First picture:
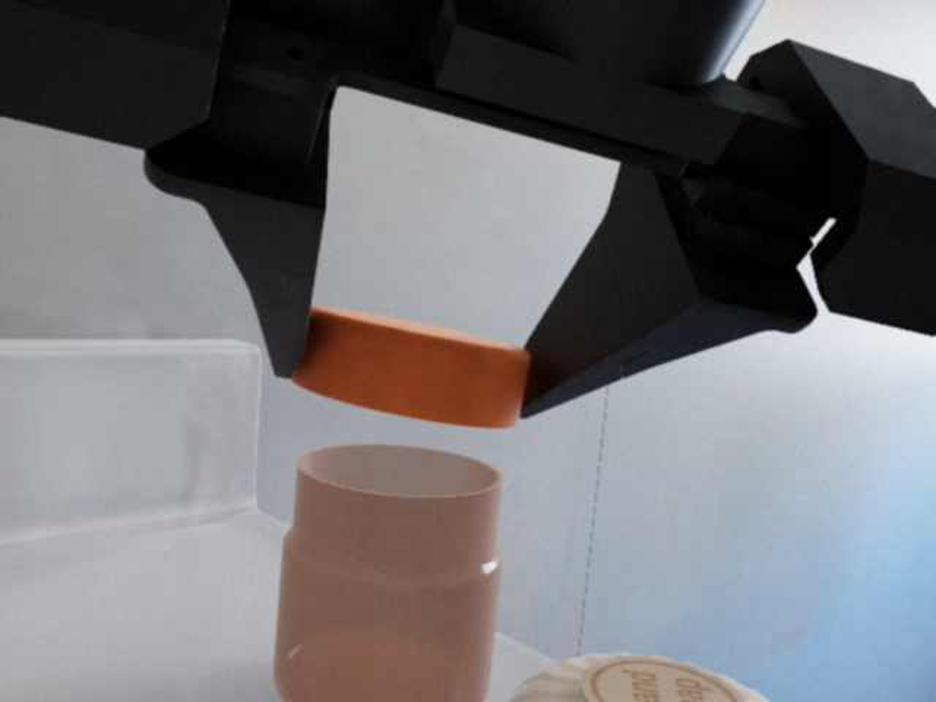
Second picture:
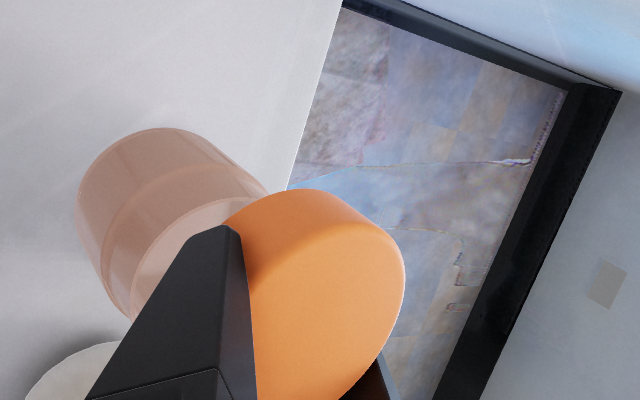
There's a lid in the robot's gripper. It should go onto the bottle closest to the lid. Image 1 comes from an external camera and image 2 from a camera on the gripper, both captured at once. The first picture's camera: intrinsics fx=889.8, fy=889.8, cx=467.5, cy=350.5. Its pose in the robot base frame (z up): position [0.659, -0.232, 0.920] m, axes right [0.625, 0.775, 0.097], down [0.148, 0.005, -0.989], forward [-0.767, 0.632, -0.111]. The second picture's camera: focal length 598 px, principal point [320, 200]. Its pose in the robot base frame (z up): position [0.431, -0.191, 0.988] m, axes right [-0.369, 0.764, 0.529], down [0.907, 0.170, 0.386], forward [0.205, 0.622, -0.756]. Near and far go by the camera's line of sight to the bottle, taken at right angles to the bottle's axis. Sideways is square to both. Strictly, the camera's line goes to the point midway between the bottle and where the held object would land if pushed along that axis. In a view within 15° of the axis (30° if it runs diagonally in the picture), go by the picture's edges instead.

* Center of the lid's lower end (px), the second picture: [272, 293]
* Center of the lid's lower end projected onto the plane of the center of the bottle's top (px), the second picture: [245, 264]
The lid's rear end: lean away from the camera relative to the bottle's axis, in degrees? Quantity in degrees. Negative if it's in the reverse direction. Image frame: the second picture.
6.4
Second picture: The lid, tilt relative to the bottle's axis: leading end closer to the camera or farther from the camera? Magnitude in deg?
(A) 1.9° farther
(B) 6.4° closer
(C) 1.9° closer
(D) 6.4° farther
B
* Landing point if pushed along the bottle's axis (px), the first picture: [399, 460]
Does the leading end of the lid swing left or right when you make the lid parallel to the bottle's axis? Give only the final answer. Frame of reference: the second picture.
Right
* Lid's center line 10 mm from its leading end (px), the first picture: [413, 359]
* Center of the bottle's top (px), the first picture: [401, 467]
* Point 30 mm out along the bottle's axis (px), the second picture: [280, 351]
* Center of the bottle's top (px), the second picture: [224, 283]
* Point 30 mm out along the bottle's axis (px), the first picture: [412, 342]
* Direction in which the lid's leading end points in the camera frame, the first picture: [-0.20, 0.98, 0.06]
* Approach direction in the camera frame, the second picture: [-0.53, -0.39, 0.76]
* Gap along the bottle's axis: 15.1 mm
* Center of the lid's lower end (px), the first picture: [405, 400]
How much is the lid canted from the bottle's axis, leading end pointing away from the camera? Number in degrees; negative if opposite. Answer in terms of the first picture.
-2.6
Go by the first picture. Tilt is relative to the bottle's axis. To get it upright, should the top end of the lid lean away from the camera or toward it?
toward
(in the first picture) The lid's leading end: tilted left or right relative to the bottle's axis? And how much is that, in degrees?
6.3° left
